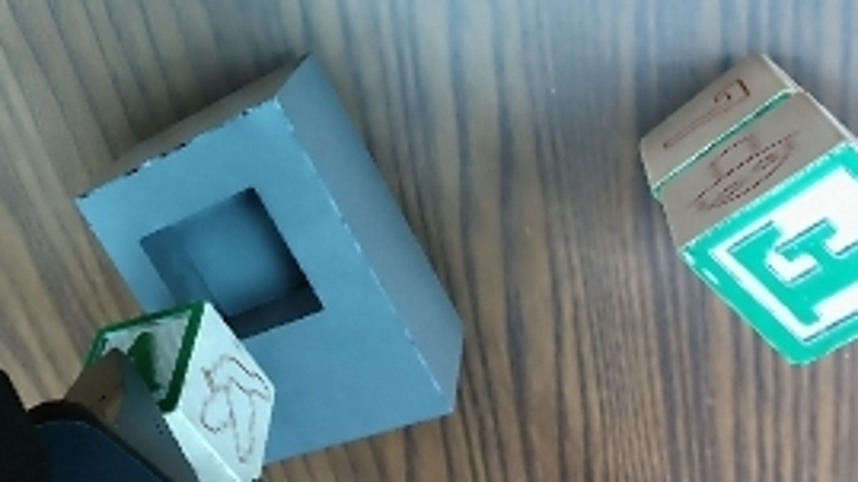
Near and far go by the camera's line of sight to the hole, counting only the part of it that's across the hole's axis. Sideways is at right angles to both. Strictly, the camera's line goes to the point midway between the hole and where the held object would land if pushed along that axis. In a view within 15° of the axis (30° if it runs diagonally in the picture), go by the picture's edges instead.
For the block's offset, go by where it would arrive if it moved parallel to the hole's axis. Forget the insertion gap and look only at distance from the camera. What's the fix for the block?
Move it toward the camera.
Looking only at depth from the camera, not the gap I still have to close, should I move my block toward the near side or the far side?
Toward the near side.
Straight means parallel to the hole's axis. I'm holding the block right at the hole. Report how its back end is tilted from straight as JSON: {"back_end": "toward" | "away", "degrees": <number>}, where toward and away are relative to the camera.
{"back_end": "away", "degrees": 12}
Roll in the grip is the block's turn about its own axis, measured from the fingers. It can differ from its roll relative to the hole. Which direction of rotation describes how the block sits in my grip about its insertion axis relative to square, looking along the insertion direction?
Clockwise
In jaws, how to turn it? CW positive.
-11°
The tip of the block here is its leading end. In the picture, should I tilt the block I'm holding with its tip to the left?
No
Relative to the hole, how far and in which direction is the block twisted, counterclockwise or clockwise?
It's twisted 4° clockwise.
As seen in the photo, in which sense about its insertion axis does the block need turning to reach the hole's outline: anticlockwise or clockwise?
anticlockwise
